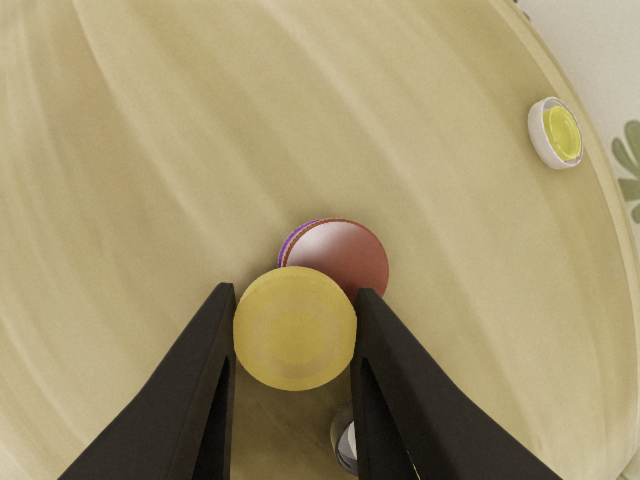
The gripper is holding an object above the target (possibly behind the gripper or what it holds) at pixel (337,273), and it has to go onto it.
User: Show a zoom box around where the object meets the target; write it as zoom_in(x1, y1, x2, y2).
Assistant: zoom_in(140, 100, 420, 380)
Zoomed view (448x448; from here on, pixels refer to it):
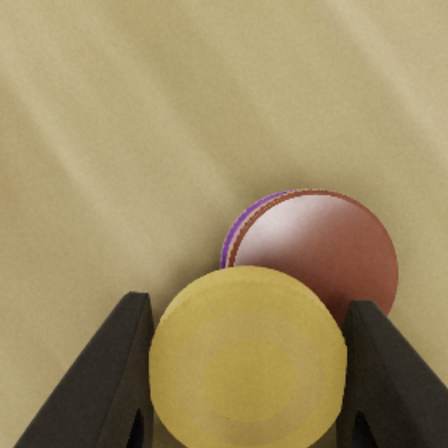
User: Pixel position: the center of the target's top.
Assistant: (316, 277)
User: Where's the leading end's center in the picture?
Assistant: (246, 355)
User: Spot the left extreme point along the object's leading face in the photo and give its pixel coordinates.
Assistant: (154, 355)
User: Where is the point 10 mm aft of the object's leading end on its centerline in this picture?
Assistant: (249, 381)
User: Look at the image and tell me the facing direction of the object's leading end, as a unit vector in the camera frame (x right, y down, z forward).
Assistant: [-0.12, -0.11, 0.99]
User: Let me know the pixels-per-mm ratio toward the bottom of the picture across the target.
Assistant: 6.1
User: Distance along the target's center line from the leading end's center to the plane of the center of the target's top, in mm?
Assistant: Unclear when looking along the axis: probably 0 to 11 mm. A side view would help.
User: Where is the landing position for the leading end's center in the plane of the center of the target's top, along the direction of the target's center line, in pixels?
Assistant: (245, 351)
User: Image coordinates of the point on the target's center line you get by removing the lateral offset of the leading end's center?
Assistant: (319, 279)
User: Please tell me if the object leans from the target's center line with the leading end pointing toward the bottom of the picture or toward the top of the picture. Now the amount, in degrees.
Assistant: 6° up
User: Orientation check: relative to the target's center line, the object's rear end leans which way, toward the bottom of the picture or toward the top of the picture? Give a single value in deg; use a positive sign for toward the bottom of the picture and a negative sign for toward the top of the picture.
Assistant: 6
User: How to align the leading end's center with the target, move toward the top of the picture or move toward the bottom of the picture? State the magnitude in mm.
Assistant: 12.1 mm up
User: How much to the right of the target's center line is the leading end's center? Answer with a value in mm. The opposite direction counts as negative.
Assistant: -11.6
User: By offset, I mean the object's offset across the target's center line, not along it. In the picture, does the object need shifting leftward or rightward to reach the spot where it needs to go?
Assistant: It needs shifting rightward.
